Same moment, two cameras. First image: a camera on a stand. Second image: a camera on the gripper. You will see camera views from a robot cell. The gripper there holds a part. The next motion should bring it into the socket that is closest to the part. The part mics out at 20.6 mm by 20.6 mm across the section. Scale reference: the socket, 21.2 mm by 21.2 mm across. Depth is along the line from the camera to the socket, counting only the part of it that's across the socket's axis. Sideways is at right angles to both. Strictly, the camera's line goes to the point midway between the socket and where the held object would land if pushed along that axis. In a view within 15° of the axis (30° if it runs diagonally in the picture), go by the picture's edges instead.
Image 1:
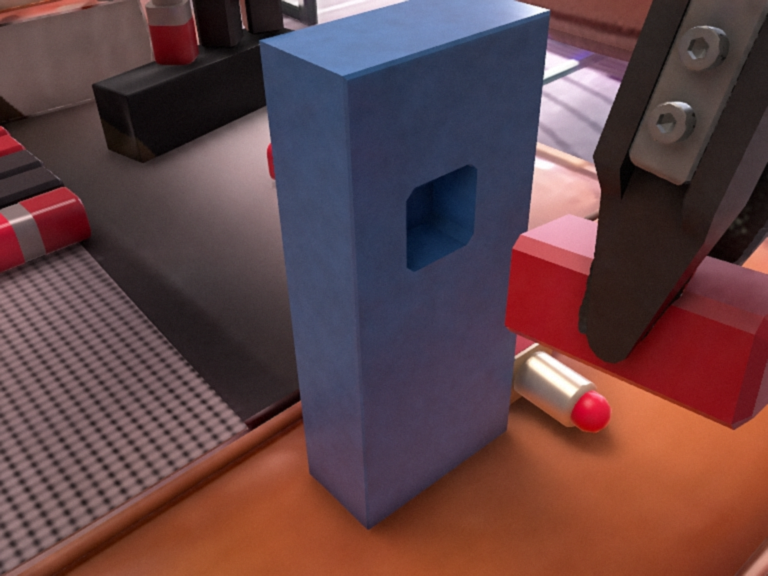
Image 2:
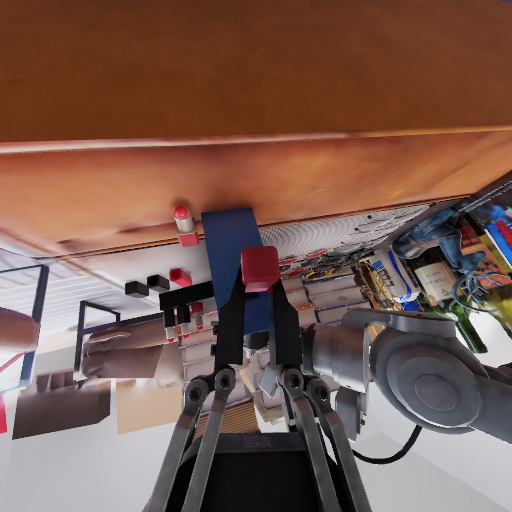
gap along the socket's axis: 28.2 mm
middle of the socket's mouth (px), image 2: (248, 287)
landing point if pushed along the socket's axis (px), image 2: (249, 287)
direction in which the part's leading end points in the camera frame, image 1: [-0.70, -0.32, 0.63]
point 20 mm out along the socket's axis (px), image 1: (510, 255)
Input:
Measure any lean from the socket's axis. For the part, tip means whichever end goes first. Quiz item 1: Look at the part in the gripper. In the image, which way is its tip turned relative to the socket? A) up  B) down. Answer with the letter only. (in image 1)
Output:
B
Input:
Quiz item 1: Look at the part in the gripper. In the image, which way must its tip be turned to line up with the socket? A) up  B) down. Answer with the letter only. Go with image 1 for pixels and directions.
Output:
A
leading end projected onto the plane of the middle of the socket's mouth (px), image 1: (440, 218)
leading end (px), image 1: (539, 272)
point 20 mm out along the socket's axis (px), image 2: (251, 281)
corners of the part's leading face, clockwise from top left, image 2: (239, 266), (265, 265), (268, 290), (241, 292)
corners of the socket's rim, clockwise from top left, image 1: (406, 191), (478, 160), (473, 241), (406, 276)
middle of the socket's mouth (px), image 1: (442, 218)
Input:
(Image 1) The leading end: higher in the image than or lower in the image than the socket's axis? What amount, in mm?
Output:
0.2 mm lower
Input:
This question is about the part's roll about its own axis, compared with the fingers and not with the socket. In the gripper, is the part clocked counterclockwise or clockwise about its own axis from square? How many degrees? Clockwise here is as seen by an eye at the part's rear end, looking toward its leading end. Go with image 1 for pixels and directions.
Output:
7° counterclockwise
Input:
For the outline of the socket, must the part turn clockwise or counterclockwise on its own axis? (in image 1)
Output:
counterclockwise
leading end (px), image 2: (253, 278)
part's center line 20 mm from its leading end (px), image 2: (256, 273)
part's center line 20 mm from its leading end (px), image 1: (631, 306)
